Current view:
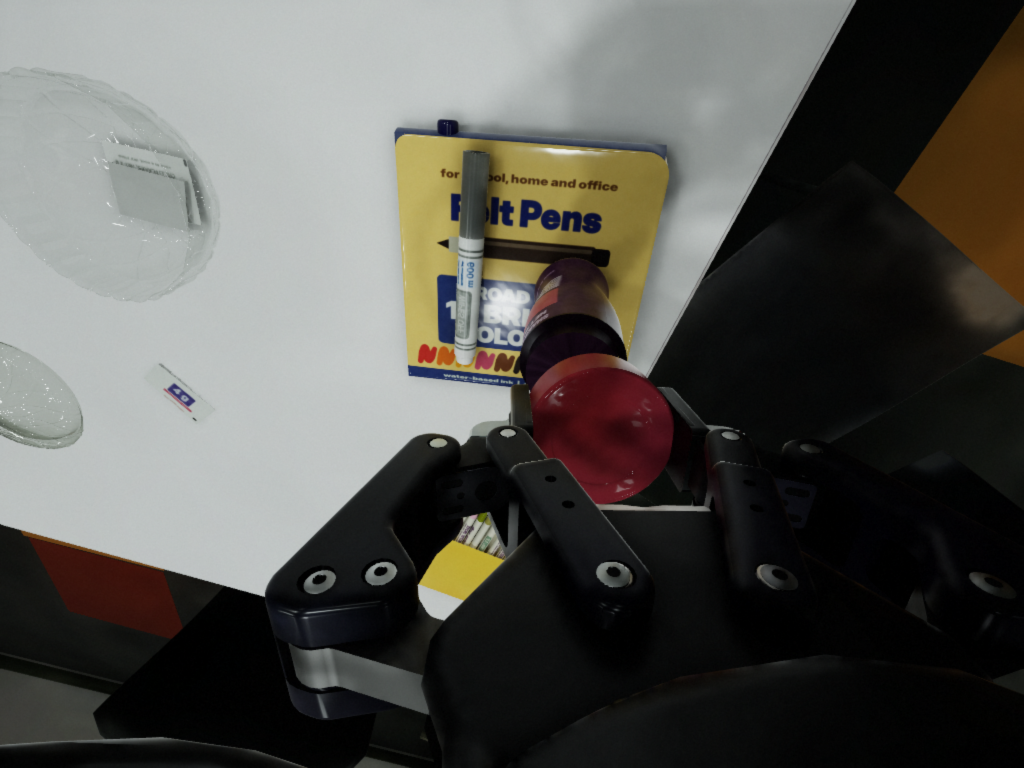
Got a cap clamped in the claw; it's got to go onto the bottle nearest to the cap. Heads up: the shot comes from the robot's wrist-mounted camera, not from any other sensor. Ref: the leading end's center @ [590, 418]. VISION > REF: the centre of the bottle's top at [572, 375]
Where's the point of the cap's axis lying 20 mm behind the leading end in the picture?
[600, 440]
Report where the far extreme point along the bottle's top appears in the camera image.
[574, 414]
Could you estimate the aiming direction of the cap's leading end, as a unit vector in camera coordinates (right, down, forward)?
[0.01, -0.29, 0.96]
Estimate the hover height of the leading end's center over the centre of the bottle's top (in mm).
34.9 mm
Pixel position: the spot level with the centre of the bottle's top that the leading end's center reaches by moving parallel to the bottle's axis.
[587, 371]
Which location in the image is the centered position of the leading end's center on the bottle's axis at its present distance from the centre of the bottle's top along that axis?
[573, 422]
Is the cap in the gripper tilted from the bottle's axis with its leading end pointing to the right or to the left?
Left
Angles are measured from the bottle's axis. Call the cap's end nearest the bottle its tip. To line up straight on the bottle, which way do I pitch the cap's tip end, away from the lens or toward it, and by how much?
Toward the lens, 13.7°
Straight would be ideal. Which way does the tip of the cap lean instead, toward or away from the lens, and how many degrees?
Away from the lens, 13.7°
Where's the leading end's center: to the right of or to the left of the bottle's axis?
Right
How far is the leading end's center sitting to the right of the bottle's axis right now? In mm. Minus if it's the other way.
6.4
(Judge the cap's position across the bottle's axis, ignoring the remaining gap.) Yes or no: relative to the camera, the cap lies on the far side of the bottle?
No
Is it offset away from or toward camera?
Toward
